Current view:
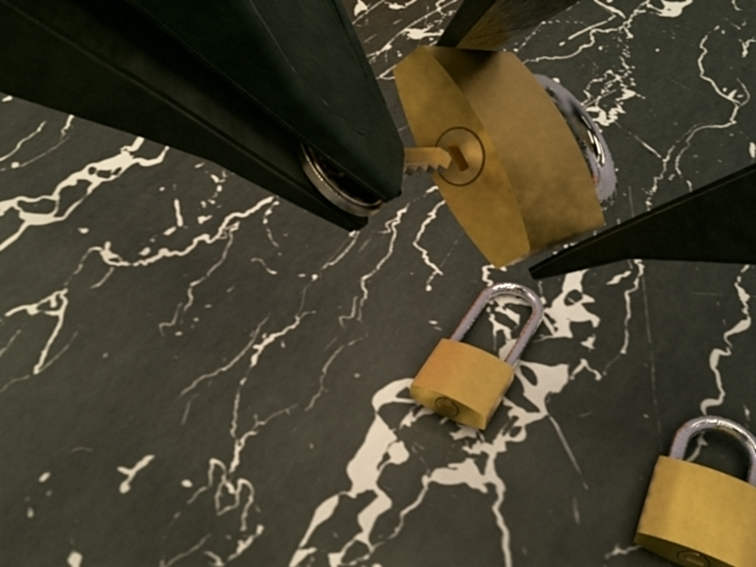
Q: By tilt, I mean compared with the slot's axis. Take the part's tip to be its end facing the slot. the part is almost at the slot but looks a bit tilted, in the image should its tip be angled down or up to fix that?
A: its tip should be angled up.
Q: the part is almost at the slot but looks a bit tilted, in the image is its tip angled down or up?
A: its tip is angled down.
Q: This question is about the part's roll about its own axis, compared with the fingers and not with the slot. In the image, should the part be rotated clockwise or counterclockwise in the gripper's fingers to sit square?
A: clockwise
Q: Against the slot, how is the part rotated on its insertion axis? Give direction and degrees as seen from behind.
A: Anticlockwise 8°
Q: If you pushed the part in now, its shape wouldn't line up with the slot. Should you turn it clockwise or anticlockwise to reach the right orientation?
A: Turn it clockwise.
